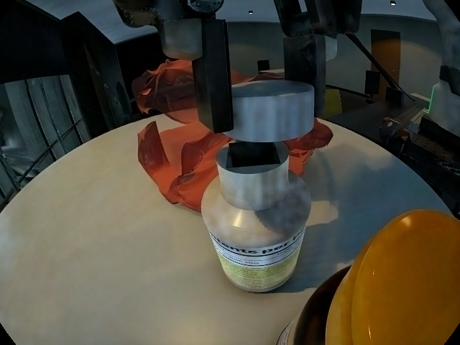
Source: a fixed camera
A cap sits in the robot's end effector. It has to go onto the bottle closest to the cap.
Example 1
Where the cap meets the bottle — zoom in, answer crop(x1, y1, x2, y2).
crop(150, 20, 340, 210)
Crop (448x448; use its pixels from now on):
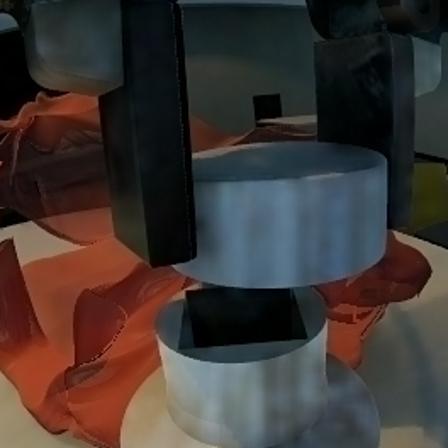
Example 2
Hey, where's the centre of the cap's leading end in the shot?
(276, 241)
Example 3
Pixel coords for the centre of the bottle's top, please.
(240, 311)
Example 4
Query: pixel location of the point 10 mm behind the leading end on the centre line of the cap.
(272, 187)
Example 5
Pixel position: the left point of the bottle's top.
(155, 317)
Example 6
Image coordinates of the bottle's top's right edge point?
(327, 306)
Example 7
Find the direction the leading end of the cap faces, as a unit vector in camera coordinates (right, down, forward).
[0.14, 0.82, 0.56]
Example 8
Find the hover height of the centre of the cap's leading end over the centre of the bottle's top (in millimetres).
10.3
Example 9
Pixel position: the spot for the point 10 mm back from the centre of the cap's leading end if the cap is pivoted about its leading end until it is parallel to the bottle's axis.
(272, 187)
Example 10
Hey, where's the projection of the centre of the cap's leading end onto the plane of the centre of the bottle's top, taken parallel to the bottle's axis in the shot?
(278, 291)
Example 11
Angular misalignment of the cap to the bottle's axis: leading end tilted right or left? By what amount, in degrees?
0°
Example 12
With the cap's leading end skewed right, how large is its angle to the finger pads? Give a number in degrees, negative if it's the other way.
6
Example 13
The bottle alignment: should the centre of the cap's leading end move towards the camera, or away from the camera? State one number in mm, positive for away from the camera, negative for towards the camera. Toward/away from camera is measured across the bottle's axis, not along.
-7.0
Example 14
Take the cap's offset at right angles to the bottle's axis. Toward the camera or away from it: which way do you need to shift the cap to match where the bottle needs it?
Toward
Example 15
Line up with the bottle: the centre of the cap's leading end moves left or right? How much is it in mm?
7.3 mm left
